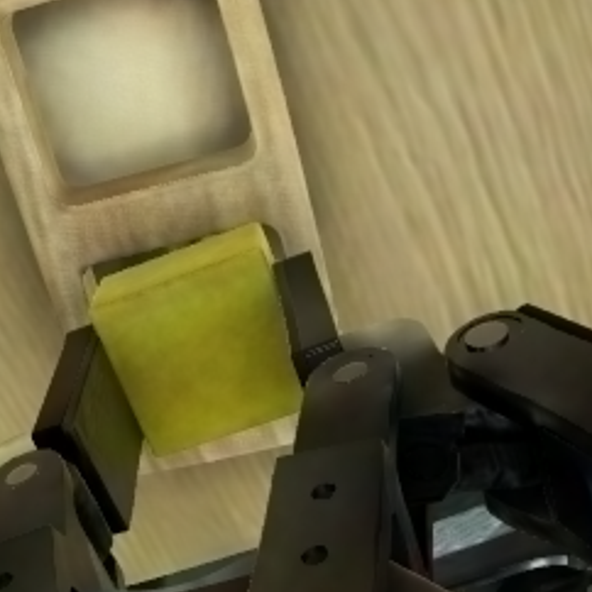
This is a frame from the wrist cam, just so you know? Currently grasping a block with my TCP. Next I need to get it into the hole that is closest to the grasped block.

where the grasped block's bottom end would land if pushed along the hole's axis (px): [208, 299]
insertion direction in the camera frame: [0.06, -0.35, 0.94]
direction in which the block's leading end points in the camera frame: [0.11, -0.26, 0.96]
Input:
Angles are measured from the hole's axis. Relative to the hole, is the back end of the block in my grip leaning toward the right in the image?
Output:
No
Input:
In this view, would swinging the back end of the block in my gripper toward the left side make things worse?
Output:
Yes
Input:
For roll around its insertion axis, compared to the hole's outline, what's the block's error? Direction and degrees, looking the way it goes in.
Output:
Counterclockwise 7.4°
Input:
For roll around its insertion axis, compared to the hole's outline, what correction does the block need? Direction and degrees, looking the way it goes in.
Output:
Clockwise 7.4°
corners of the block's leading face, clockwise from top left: [99, 277], [258, 218], [315, 364], [162, 416]
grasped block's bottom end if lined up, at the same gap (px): [201, 354]
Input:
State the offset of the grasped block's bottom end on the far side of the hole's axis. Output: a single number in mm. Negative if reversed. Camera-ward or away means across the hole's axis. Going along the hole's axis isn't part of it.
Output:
-6.8
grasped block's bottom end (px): [208, 322]
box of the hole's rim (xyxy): [76, 218, 318, 430]
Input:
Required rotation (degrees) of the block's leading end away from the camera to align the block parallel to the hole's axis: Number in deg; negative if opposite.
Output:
-5.3
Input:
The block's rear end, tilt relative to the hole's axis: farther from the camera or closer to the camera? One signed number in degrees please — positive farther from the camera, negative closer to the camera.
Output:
-5.3
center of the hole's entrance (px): [201, 331]
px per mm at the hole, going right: 5.1
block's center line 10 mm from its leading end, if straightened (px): [209, 348]
